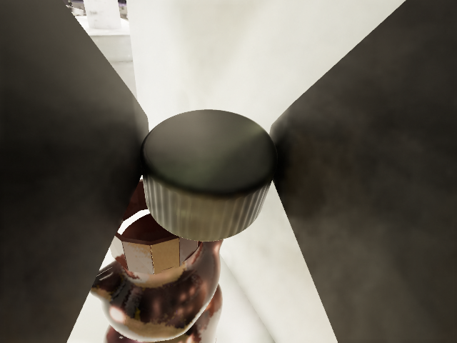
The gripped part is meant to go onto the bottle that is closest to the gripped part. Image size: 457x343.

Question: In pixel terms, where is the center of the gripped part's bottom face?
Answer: (206, 188)
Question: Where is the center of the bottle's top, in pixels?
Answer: (154, 205)
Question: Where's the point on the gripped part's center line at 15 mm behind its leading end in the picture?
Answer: (209, 156)
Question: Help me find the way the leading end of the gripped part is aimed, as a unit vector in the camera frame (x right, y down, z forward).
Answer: [-0.11, 0.67, 0.73]
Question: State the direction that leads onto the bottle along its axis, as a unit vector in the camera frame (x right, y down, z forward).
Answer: [-0.09, 0.80, 0.59]
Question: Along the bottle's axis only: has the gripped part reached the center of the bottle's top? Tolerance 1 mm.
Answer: no
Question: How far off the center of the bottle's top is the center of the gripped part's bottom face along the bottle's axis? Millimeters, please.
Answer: 10.7 mm
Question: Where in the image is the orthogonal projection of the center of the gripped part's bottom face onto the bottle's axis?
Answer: (151, 182)
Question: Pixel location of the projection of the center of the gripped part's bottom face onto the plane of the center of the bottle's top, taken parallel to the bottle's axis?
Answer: (205, 212)
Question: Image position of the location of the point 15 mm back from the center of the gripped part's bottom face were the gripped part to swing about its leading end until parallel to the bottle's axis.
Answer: (209, 149)
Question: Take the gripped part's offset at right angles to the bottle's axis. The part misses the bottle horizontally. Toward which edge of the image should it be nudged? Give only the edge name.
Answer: left
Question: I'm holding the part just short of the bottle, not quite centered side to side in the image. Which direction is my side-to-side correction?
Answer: Leftward.
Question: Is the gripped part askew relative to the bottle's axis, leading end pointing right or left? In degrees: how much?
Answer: 1° right
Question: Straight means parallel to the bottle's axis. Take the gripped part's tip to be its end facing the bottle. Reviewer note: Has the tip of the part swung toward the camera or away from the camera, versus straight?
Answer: The tip has swung 11° away from the camera.
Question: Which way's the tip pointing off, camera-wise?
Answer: Away from the camera.
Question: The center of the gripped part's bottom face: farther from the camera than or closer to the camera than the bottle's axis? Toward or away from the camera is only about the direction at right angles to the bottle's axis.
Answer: closer
